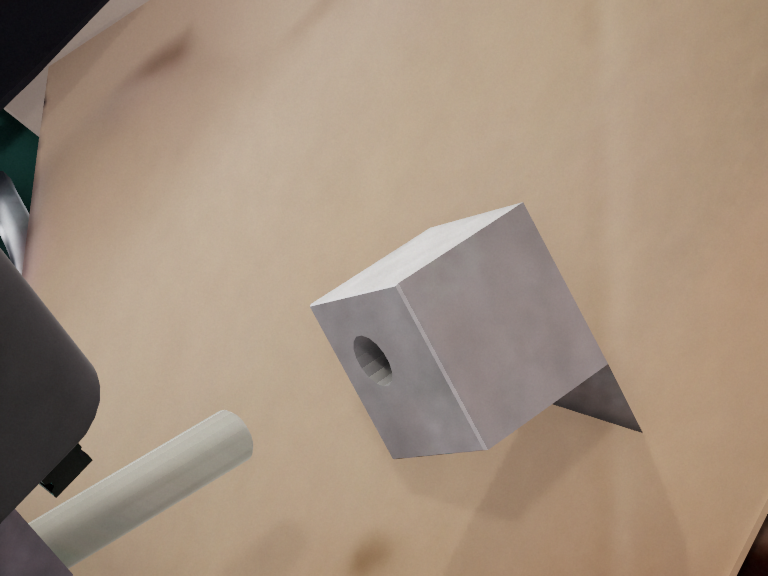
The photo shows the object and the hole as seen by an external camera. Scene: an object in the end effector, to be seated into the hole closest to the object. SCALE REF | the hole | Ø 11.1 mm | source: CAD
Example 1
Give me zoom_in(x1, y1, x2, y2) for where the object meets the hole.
zoom_in(50, 106, 520, 576)
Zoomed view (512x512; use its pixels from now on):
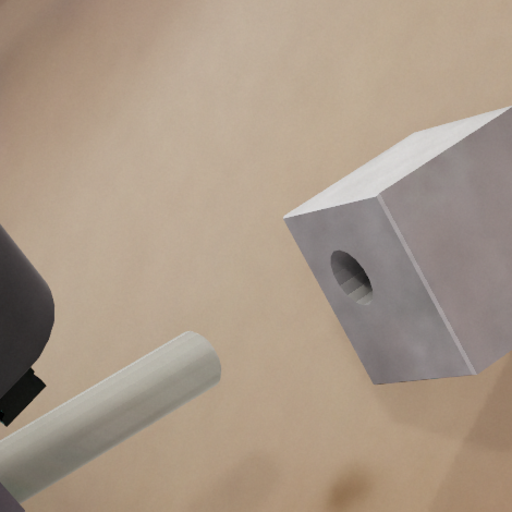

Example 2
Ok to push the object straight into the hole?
No. Swing the object's rear end 2° toward the bottom of the picture, pivoting on its leading end. Shift the object 3 mm toward the bottom of the picture and 2 mm to the near side. Then slide it straight in.
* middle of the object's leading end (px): (205, 355)
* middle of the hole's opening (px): (351, 277)
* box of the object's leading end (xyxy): [186, 328, 225, 382]
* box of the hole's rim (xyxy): [330, 250, 372, 305]
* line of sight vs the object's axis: 65°
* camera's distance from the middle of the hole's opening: 43.1 cm
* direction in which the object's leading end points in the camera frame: [0.75, -0.43, 0.50]
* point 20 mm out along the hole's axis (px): (266, 334)
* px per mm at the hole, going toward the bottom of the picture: 5.6
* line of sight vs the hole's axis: 63°
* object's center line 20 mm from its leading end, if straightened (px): (114, 416)
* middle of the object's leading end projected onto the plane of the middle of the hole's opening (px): (338, 267)
